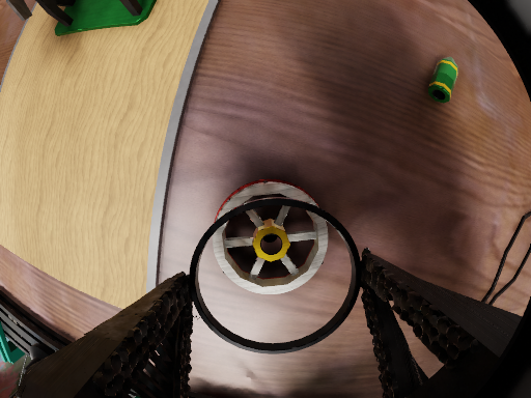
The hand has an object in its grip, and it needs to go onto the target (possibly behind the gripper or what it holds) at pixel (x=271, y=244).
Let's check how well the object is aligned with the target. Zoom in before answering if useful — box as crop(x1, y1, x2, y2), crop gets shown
crop(140, 118, 420, 398)
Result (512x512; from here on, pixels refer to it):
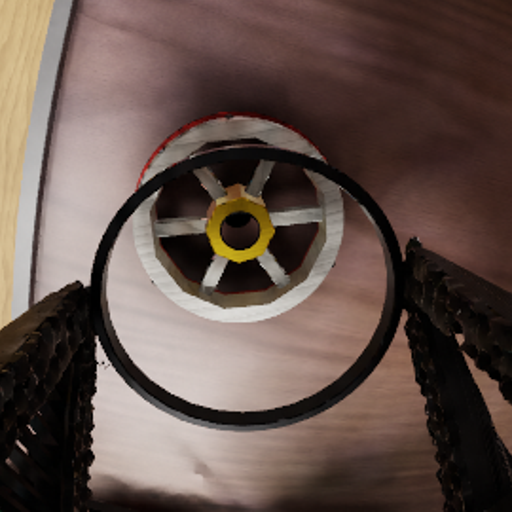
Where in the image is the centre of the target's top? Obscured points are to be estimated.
(240, 231)
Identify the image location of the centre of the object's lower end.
(249, 299)
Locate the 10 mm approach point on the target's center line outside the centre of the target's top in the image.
(242, 241)
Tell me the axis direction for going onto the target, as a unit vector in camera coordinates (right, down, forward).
[-0.02, -0.08, 1.00]
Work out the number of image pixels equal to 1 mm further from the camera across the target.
3.3
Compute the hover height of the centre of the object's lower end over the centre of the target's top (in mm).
30
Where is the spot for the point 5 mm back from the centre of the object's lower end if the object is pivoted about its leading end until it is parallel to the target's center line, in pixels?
(250, 308)
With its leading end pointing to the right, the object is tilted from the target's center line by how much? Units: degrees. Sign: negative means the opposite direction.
0
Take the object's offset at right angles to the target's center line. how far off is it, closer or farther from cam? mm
farther, 8 mm
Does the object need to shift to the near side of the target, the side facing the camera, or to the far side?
near
